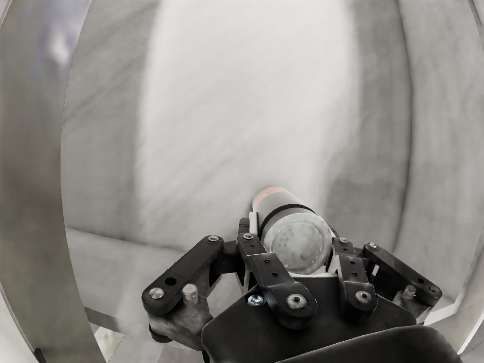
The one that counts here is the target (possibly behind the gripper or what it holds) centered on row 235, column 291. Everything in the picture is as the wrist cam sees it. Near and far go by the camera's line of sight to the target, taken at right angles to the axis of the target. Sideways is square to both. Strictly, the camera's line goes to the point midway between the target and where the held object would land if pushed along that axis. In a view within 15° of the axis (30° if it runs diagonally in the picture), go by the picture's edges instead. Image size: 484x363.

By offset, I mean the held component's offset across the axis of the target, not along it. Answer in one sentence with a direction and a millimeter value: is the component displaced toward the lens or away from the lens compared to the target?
It is displaced 2.1 mm away from the lens.
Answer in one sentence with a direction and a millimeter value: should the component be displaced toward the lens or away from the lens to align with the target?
It should be displaced 2.1 mm toward the lens.
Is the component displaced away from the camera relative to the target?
Yes
